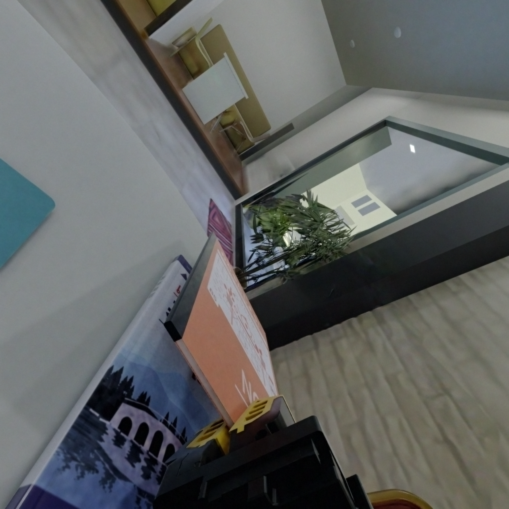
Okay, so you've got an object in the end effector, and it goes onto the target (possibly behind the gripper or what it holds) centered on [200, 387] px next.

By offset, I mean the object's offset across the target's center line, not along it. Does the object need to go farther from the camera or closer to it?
Closer to the camera, by 16 mm.
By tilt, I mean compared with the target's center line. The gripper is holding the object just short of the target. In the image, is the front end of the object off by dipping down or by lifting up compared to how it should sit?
down
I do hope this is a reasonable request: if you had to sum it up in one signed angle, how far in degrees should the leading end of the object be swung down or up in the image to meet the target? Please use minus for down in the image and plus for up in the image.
+2°
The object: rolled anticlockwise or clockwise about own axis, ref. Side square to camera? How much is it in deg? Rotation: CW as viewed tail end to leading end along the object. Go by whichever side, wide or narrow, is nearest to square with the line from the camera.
29° anticlockwise
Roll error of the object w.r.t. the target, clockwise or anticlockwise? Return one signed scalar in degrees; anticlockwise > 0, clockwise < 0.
-8
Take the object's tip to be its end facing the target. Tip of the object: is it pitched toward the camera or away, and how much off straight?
Toward, 13°
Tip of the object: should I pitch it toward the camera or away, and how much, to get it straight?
Away, 13°
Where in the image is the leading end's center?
(240, 331)
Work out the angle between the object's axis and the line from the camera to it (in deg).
78
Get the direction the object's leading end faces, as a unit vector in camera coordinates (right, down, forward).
[-0.91, 0.42, 0.04]
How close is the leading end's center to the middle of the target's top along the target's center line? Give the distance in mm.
52 mm
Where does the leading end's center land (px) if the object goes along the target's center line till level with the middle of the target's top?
(199, 349)
